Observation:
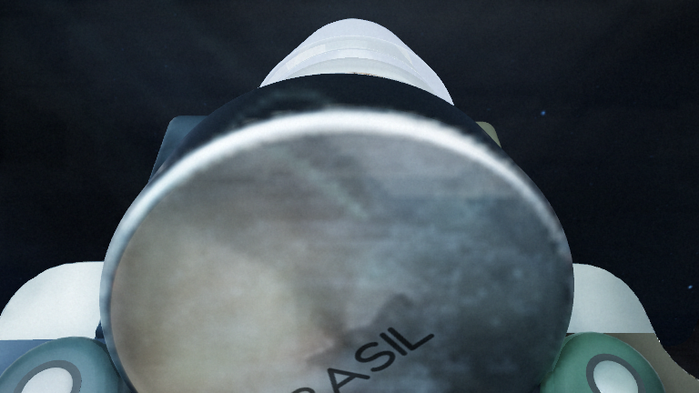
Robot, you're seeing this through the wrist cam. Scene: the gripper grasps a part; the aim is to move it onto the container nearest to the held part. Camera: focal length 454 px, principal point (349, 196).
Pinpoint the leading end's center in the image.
(338, 257)

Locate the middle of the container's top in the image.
(351, 174)

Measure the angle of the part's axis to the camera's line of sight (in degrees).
35.1 degrees

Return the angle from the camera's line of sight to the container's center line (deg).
21.2 degrees

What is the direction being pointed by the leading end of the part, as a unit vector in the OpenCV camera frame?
[-0.05, -0.46, 0.89]

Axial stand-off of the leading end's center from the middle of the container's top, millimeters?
25.8 mm

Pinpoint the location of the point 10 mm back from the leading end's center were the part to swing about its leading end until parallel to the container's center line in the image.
(336, 310)

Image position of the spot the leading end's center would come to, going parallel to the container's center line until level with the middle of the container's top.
(342, 177)

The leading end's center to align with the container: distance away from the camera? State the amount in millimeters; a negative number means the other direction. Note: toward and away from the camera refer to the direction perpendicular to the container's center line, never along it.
-0.7

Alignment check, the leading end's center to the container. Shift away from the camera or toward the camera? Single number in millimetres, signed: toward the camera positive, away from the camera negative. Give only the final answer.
0.7

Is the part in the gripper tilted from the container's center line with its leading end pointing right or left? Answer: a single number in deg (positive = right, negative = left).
-3.5

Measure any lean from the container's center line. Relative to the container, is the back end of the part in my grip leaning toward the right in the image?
Yes

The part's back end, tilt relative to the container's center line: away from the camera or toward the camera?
away

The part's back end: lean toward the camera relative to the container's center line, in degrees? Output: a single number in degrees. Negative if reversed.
-3.3
